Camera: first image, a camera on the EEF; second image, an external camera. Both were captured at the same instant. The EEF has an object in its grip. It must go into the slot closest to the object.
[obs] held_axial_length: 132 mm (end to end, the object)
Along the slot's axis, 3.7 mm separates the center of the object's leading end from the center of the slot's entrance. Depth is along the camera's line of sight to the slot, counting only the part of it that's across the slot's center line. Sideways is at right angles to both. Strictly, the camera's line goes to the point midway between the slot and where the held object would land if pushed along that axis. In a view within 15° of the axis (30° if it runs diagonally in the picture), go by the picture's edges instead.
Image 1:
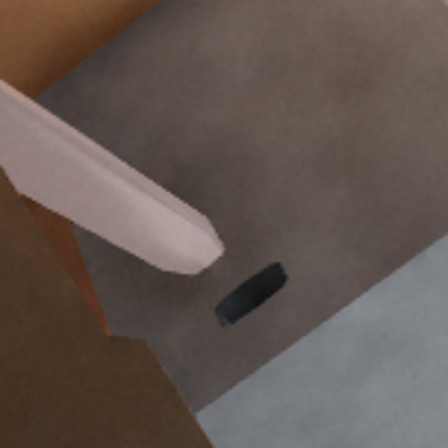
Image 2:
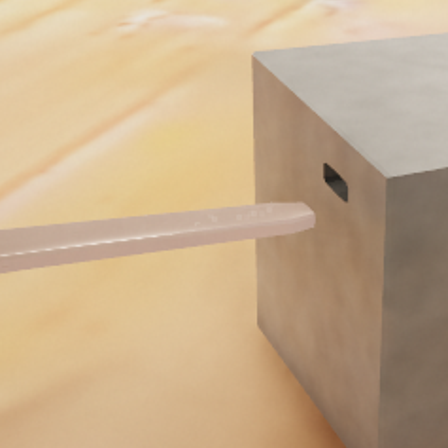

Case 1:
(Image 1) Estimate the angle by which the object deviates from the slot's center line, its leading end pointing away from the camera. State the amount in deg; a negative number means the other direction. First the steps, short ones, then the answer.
If it were straight, the object would be seen about 42° from end-on
It's seen about 38° from end-on
Its rear end leans 42 - 38 = 4° towards the camera, so its leading end points away from the camera
Final answer: 4
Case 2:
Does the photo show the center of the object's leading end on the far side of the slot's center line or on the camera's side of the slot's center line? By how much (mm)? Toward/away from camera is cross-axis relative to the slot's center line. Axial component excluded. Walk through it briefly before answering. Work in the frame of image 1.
Image 1: leading end at (204, 255), slot at (250, 294)
Image 2: leading end at (307, 214), slot at (335, 182)
Let g be the gap along the axis, d the offset away from image 1's camera, and s the offset downward in image 1
s ≈ -0.2 mm
In image 1 it looks 4.7 mm out along the axis: 0.65 g + 0.76 d = 4.7
In image 2 it looks 3.6 mm out along the axis: 0.93 g + 0.04 d - 0.36 s = 3.6
Solving: g = 3.7 mm, d = 3.1 mm
Final answer: far side, 3.1 mm
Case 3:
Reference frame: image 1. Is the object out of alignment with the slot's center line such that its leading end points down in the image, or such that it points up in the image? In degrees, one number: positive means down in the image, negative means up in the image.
-4
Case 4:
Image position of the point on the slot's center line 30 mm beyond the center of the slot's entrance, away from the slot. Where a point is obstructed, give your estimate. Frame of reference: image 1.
(25, 120)
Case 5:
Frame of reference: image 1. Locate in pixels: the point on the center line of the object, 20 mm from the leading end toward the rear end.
(58, 166)
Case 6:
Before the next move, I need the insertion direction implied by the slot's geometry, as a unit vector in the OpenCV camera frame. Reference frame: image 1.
[0.61, 0.54, 0.58]
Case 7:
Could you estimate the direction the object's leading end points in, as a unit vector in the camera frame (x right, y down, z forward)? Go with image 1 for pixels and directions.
[0.61, 0.46, 0.65]
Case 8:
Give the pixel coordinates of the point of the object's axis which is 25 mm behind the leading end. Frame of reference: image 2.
(67, 242)
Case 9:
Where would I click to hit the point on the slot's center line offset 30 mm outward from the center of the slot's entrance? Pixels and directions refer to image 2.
(45, 232)
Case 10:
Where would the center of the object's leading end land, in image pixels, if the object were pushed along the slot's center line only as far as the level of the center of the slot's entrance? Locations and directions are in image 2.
(338, 209)
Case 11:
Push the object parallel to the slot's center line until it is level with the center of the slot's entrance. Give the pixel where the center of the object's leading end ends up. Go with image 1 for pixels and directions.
(228, 274)
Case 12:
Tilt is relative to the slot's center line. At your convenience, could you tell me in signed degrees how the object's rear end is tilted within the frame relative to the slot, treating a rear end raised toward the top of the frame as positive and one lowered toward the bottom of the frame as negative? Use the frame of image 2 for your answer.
+4°
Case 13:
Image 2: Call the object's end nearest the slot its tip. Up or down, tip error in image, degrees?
Down 4°
